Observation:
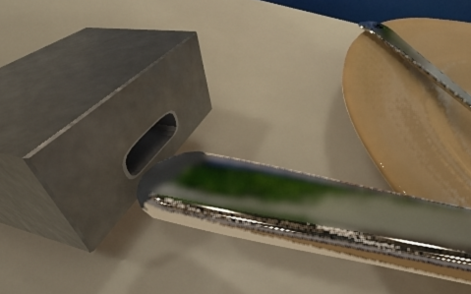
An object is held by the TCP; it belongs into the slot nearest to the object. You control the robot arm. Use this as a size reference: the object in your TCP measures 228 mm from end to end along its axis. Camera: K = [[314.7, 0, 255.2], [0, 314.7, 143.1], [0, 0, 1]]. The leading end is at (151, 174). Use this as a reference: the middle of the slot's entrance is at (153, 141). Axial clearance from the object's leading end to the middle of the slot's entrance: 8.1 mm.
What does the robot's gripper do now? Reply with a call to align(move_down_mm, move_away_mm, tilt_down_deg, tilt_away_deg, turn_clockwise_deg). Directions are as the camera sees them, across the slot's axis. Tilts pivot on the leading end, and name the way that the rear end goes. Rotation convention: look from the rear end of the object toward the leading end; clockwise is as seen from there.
align(-7.6, 9.3, 0, 1, 0)
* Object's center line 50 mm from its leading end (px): (408, 230)
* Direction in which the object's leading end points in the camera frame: [-0.93, -0.15, 0.33]
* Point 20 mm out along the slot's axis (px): (225, 153)
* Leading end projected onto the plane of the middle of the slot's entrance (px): (120, 168)
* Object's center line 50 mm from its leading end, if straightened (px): (408, 229)
